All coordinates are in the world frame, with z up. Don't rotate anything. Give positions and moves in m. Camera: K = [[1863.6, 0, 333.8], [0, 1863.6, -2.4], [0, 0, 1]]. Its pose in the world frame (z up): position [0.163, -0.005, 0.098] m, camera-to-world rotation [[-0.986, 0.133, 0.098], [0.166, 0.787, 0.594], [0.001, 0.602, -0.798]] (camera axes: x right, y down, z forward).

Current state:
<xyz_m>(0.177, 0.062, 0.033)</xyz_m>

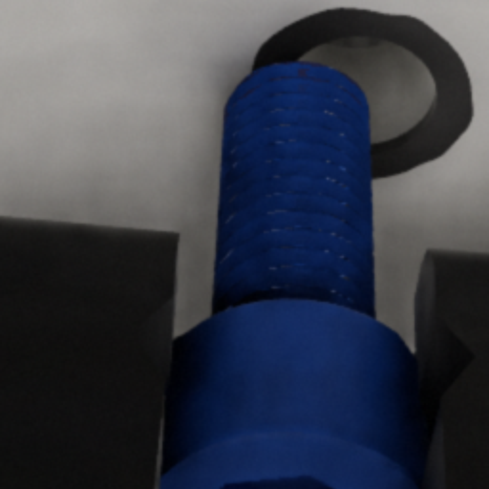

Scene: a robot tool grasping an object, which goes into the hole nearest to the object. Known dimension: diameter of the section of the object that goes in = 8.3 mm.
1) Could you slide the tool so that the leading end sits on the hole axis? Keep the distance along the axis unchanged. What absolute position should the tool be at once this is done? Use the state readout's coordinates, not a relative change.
(0.174, 0.062, 0.033)
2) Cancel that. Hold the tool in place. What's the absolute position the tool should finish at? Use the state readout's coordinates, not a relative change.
(0.177, 0.062, 0.033)
